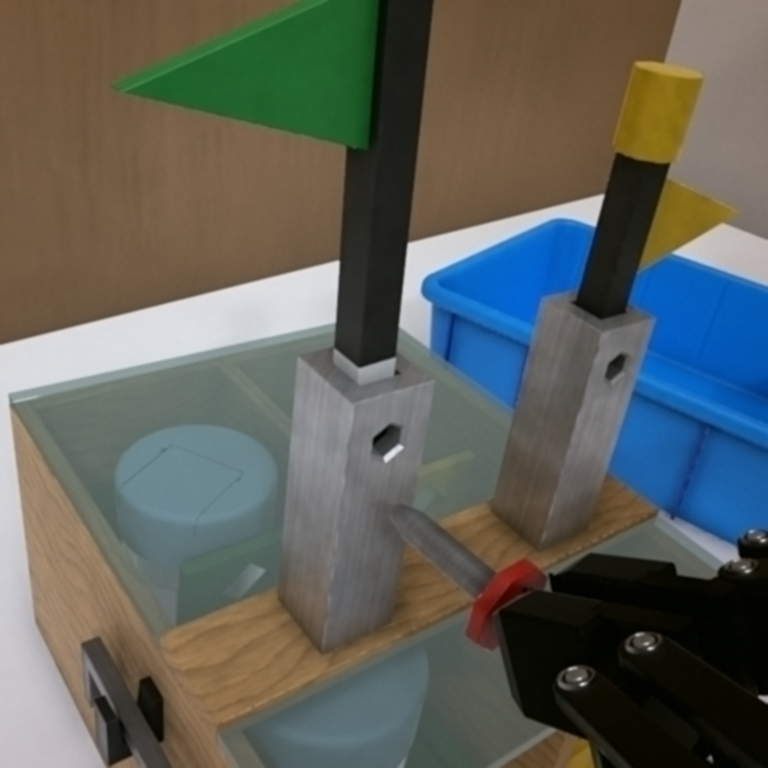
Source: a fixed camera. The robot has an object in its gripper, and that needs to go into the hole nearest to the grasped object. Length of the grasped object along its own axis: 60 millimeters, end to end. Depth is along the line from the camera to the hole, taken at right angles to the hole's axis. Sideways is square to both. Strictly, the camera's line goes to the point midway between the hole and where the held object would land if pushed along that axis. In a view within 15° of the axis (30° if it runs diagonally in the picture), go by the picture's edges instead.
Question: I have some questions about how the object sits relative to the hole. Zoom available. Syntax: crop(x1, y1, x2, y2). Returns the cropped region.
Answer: crop(220, 420, 490, 690)
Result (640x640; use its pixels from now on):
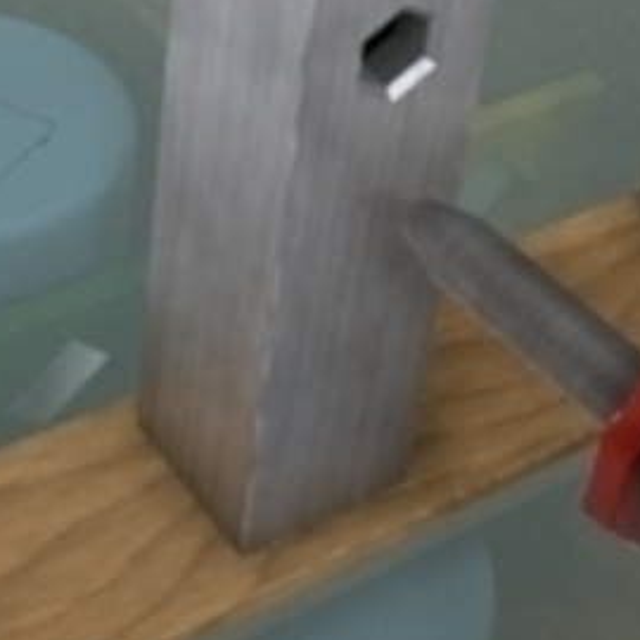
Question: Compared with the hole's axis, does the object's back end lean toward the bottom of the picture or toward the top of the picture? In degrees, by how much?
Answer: 3.0° up
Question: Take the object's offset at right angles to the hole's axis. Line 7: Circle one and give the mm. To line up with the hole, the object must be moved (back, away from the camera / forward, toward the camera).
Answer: Back, away from the camera, 1.1 mm
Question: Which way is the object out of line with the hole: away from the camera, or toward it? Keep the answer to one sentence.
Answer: It is out of line toward the camera.
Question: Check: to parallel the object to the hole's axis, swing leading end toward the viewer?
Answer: no
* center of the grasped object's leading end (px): (415, 213)
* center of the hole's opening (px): (398, 53)
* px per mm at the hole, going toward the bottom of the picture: 12.0
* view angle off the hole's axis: 52.0°
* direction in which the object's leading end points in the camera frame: [-0.65, -0.47, 0.60]
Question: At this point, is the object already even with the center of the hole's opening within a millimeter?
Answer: no
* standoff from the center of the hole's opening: 12.9 mm
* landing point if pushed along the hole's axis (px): (323, 123)
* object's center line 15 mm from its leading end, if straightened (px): (536, 329)
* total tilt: 4.6°
